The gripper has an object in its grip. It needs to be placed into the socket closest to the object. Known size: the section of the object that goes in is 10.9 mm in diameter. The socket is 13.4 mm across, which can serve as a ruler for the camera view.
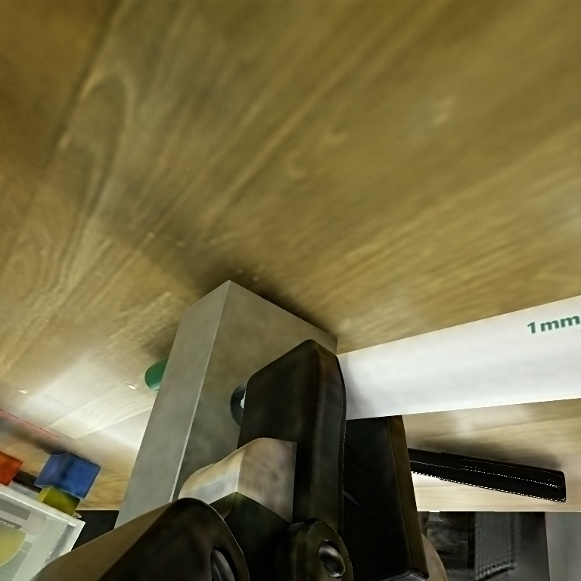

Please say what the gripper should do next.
Tilt the object's rear end 4.0° toward the top of the picture, pivoting on its leading end. Move the object 1.2 mm toward the bottom of the picture and 3.8 mm to the far side. Then slide it straight in.
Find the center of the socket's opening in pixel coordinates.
[249, 406]
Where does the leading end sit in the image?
[242, 403]
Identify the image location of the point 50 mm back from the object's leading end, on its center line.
[388, 379]
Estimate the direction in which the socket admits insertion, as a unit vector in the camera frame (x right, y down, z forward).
[-0.63, 0.34, 0.70]
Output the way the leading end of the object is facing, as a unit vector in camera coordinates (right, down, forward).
[-0.67, 0.28, 0.69]
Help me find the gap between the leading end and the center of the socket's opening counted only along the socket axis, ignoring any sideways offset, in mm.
2.4 mm
